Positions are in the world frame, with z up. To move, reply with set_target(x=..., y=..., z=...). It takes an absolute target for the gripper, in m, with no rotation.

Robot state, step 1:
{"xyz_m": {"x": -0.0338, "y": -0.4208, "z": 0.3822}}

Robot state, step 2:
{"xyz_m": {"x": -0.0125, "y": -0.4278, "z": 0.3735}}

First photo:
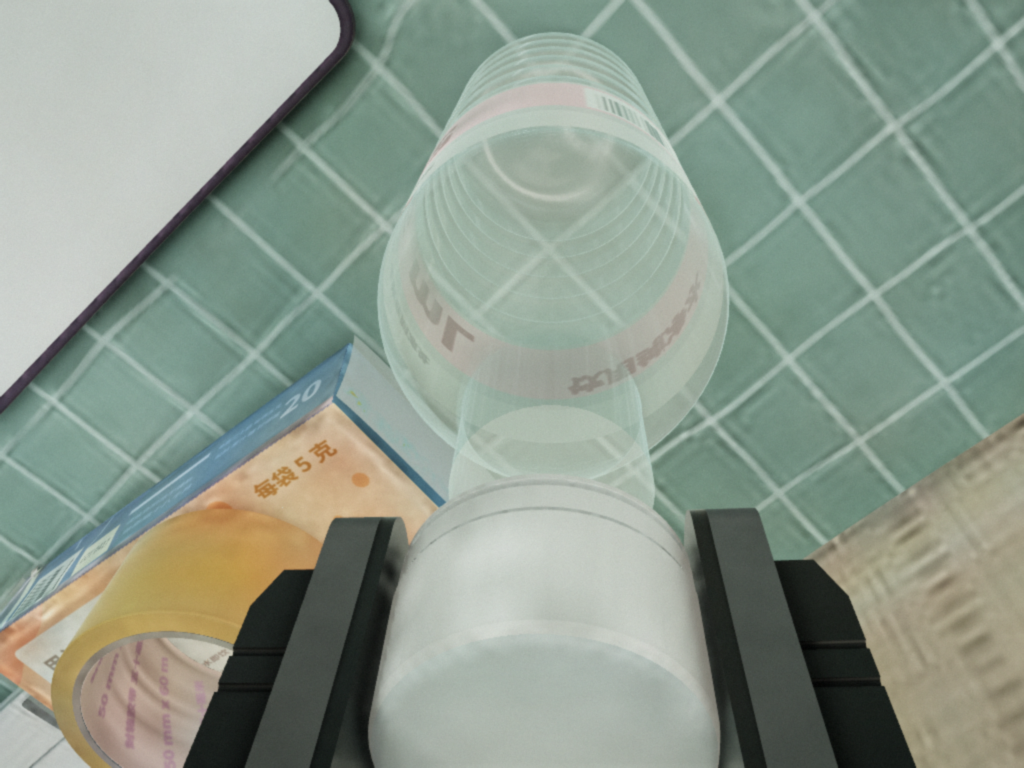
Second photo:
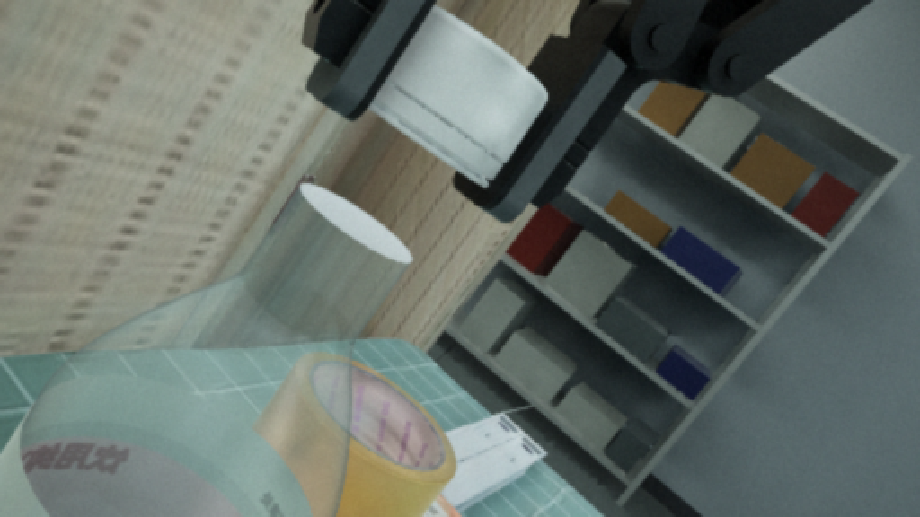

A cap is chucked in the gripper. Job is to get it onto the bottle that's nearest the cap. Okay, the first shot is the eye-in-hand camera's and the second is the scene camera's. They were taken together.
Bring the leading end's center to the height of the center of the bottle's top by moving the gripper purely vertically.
set_target(x=-0.0125, y=-0.4278, z=0.3536)
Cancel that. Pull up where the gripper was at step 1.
{"x": -0.0338, "y": -0.4208, "z": 0.3822}
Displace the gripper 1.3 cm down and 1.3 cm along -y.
set_target(x=-0.0125, y=-0.4408, z=0.3605)
